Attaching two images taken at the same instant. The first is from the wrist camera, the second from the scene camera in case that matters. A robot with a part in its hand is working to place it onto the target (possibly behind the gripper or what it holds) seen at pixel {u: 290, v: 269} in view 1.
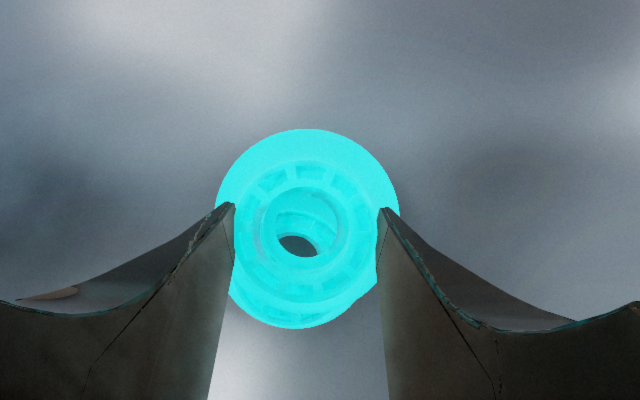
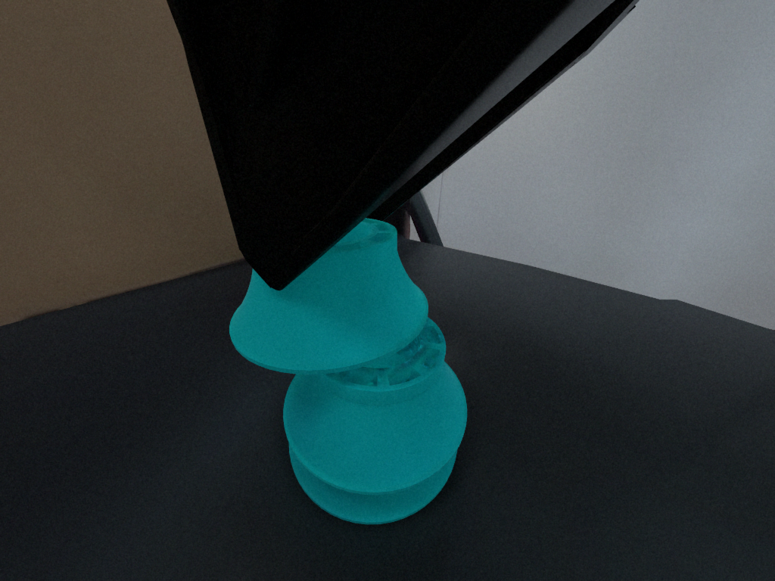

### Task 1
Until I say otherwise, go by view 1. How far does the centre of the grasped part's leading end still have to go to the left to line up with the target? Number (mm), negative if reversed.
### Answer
6
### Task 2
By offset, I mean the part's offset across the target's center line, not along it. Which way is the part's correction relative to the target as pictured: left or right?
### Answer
Left
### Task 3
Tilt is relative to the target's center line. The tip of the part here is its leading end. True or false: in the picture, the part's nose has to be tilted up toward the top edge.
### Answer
True
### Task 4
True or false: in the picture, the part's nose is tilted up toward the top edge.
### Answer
False
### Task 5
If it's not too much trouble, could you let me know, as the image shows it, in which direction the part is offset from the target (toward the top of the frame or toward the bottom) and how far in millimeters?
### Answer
Toward the top of the frame, 18 mm
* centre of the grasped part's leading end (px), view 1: (306, 222)
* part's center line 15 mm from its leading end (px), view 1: (305, 227)
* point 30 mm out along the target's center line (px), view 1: (284, 295)
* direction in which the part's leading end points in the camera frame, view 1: [0.00, -0.08, 1.00]
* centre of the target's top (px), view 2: (378, 336)
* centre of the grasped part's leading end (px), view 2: (335, 305)
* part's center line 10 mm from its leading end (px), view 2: (331, 278)
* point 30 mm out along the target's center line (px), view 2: (380, 243)
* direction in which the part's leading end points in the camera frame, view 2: [0.01, 0.89, 0.46]
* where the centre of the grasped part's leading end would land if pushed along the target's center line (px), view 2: (335, 315)
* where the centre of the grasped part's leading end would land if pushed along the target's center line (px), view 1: (307, 220)
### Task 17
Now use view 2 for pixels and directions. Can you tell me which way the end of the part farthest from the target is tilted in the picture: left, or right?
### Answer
Left
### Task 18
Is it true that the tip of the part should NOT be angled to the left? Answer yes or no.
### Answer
no
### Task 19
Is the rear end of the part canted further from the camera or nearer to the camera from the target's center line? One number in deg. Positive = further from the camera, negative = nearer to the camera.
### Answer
1.5
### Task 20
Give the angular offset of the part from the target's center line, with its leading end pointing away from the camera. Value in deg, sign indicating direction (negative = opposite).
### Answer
-1.5
